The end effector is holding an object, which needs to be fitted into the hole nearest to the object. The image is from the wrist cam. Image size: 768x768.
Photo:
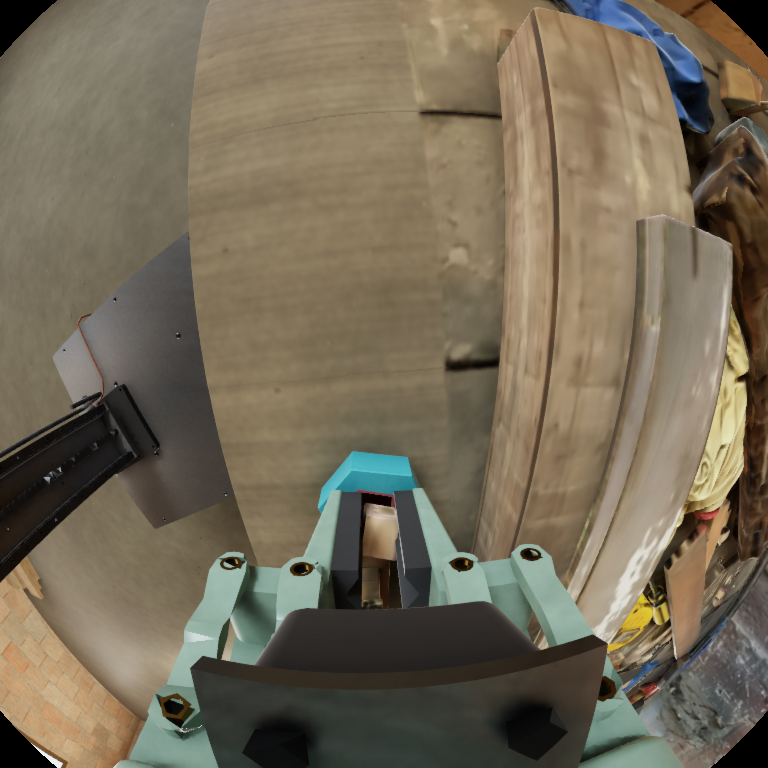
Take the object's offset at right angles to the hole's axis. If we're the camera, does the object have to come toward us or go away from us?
toward us
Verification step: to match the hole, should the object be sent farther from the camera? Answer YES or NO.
NO
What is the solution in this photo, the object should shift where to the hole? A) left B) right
A
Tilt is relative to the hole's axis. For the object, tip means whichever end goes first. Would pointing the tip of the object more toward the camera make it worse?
No
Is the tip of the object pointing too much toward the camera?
No
